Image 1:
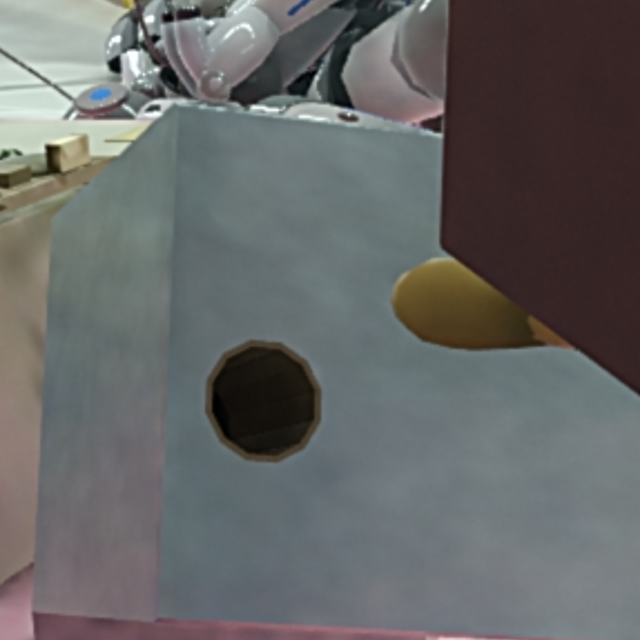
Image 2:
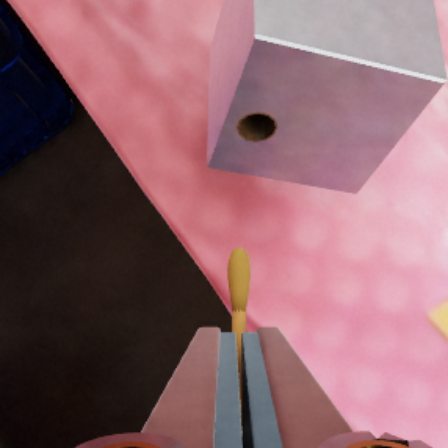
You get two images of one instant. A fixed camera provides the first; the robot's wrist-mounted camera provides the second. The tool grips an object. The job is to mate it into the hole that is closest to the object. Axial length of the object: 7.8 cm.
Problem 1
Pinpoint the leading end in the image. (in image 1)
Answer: [409, 297]
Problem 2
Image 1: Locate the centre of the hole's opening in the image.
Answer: [263, 401]
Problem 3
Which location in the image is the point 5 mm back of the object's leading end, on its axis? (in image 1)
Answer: [458, 303]
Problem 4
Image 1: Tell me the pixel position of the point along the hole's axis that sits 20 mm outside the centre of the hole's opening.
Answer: [379, 366]
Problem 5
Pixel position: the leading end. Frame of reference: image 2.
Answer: [239, 248]
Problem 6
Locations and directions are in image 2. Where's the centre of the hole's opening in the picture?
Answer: [257, 127]
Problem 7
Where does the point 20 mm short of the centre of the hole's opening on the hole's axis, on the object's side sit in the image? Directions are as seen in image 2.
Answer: [258, 200]
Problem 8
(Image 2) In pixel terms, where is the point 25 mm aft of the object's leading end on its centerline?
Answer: [239, 368]
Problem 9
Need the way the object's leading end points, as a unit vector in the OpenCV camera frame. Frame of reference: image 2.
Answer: [0.00, -0.99, 0.11]
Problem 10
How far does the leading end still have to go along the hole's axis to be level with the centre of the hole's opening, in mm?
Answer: 34 mm
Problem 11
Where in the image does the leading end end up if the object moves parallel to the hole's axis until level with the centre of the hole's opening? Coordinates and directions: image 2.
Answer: [239, 118]
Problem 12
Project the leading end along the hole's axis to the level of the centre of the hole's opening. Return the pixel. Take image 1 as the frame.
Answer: [204, 375]
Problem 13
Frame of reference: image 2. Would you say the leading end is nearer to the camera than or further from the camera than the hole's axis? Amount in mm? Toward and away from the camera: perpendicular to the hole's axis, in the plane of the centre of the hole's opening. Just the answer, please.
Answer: nearer, 3 mm
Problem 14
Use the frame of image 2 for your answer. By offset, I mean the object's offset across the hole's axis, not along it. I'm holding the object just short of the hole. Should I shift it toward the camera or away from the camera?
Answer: I should shift it away from the camera.
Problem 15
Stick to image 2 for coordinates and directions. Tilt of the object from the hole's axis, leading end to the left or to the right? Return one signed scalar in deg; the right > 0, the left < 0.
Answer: 0
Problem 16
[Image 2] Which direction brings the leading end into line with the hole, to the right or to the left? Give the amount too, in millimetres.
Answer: right, 4 mm
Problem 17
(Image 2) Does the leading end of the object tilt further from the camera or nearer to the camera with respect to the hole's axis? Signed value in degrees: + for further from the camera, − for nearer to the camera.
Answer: -14
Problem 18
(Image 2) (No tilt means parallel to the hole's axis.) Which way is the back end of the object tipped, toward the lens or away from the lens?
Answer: Away from the lens
